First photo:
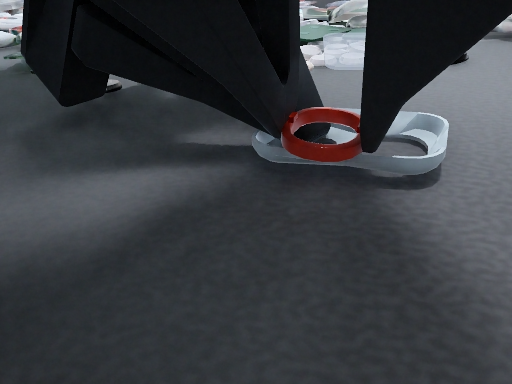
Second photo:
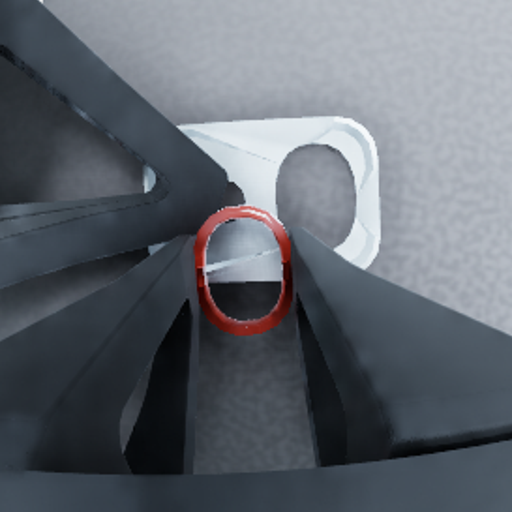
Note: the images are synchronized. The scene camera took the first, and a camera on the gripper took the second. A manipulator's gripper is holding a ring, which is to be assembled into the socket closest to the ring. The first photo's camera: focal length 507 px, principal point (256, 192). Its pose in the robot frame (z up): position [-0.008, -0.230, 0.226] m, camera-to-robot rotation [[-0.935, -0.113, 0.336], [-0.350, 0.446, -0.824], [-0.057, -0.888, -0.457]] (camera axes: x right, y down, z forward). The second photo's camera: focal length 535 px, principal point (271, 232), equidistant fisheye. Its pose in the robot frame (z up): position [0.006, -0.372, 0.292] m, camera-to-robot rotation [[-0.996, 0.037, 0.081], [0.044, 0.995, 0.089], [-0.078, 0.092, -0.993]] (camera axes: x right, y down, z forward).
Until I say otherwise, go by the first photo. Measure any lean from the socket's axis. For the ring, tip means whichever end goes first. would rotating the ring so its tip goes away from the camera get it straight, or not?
no
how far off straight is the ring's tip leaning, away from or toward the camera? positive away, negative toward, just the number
+2°
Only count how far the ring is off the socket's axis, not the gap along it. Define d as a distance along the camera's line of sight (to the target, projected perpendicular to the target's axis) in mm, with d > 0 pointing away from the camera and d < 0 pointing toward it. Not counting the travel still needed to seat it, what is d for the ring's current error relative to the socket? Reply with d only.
-14
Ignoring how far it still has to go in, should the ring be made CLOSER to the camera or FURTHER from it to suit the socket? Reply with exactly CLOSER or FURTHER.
FURTHER
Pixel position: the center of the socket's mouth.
(350, 130)
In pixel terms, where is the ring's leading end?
(324, 139)
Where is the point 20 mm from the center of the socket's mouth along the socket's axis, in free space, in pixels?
(352, 60)
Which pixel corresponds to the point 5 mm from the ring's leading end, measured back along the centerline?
(326, 121)
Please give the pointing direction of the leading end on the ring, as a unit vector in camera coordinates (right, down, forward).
[-0.03, 0.87, 0.50]
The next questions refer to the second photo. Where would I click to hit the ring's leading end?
(244, 269)
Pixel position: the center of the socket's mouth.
(259, 201)
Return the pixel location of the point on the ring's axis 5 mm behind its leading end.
(243, 273)
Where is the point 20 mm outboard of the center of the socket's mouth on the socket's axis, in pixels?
(248, 204)
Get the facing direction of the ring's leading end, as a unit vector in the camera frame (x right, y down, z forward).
[-0.02, -0.10, 0.99]
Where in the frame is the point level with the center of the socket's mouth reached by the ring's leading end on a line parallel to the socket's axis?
(245, 267)
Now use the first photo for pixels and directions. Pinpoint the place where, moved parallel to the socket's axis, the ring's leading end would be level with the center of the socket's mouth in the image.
(324, 148)
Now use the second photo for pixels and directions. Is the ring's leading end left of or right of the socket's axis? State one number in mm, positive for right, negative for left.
-3
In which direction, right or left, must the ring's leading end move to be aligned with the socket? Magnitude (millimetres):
3 mm right
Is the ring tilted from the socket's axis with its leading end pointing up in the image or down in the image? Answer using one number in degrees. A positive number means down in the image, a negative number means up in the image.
-1
